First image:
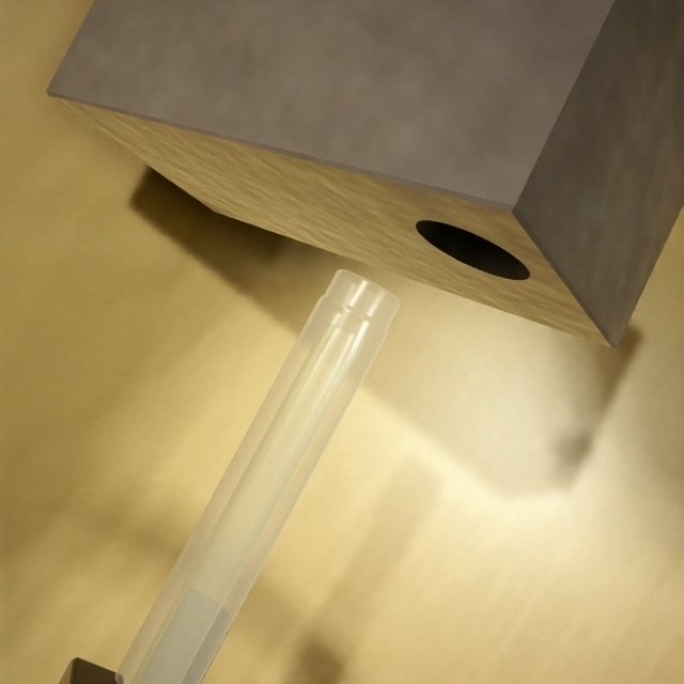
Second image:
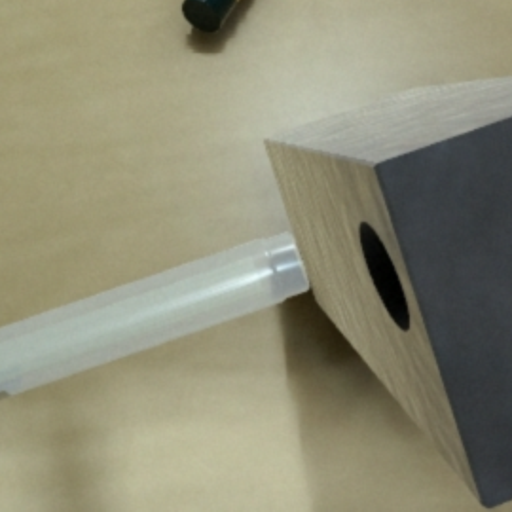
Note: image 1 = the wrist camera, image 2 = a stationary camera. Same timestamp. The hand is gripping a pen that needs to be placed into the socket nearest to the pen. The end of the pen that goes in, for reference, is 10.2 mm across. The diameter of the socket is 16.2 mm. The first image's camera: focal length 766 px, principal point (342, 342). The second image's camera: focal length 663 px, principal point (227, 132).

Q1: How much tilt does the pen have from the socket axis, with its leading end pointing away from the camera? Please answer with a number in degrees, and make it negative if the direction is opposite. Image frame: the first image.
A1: -1
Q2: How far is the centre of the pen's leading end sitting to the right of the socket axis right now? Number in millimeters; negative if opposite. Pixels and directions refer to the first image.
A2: -10
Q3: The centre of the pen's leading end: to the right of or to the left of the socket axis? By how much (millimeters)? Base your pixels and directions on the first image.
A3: 10 mm left
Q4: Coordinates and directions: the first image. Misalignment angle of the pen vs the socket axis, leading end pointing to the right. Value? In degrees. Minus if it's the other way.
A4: +2
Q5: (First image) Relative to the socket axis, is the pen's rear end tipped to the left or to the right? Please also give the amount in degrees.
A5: 2° left
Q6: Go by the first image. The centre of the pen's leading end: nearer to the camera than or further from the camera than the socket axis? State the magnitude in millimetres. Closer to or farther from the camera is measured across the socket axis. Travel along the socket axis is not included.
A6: 3 mm further
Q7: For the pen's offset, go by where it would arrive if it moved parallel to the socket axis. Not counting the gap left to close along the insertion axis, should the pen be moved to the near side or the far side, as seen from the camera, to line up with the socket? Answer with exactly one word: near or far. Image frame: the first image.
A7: near
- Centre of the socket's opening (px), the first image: (471, 251)
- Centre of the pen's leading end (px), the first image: (370, 285)
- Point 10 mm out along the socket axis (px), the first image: (438, 319)
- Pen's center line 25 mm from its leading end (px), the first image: (280, 451)
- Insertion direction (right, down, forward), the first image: [0.44, -0.89, 0.07]
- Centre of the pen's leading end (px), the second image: (299, 260)
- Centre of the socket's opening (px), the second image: (383, 275)
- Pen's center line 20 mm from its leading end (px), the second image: (178, 301)
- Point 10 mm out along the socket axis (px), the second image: (317, 299)
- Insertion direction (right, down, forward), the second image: [0.94, -0.32, 0.08]
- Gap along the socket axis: 10 mm
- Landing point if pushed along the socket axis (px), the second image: (356, 239)
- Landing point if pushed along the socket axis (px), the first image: (401, 222)
